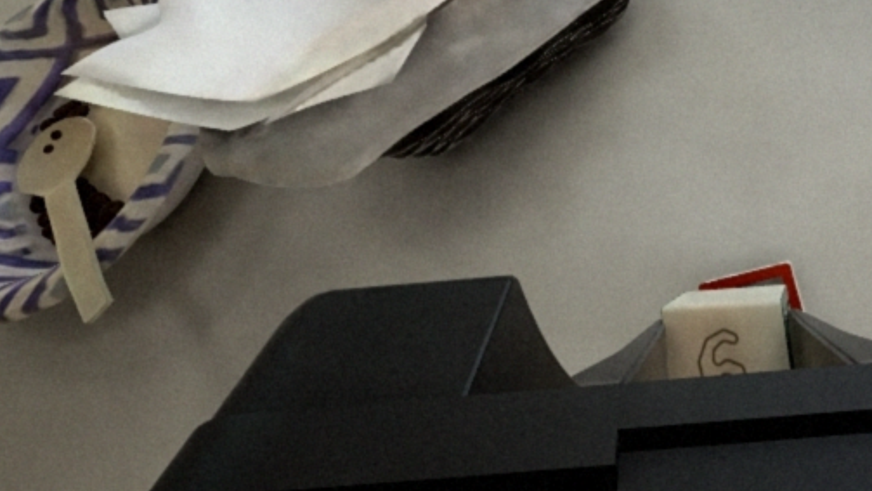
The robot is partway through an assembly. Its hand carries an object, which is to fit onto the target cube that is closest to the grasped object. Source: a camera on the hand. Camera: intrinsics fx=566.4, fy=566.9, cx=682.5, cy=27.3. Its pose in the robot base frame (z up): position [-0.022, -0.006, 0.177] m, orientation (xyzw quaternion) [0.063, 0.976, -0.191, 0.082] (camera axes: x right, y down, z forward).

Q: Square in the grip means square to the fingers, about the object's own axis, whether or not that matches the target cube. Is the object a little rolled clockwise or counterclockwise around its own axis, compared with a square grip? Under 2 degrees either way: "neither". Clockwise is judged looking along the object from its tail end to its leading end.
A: neither
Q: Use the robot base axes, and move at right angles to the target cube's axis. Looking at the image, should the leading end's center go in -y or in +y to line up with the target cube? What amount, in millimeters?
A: -y, 4 mm
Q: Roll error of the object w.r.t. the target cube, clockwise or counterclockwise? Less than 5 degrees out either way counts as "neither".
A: clockwise
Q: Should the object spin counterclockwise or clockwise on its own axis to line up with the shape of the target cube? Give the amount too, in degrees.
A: counterclockwise, 8 degrees
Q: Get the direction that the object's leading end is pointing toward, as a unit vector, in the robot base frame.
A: [-0.04, -0.07, -1.00]
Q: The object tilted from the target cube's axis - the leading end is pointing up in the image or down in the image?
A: up
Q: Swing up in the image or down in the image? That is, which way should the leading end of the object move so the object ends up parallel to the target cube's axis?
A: down
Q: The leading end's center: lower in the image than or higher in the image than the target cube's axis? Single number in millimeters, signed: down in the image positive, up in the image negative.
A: 4
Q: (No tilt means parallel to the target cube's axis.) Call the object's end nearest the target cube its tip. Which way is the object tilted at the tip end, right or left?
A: Right
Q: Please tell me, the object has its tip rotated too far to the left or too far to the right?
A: Too far to the right.
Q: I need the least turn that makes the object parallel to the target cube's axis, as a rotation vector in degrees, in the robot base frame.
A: [4, -2, 0]
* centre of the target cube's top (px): [756, 325]
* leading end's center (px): [742, 343]
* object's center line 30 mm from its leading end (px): [727, 372]
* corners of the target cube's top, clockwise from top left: [696, 284], [789, 261], [820, 369], [720, 393]
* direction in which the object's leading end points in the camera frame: [0.21, 0.29, 0.93]
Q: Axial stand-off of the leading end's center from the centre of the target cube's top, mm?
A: Hard to tell from nearly end-on: probably 0 to 13 mm. A side view would help.
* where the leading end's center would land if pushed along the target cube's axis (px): [744, 339]
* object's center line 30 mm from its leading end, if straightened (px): [730, 362]
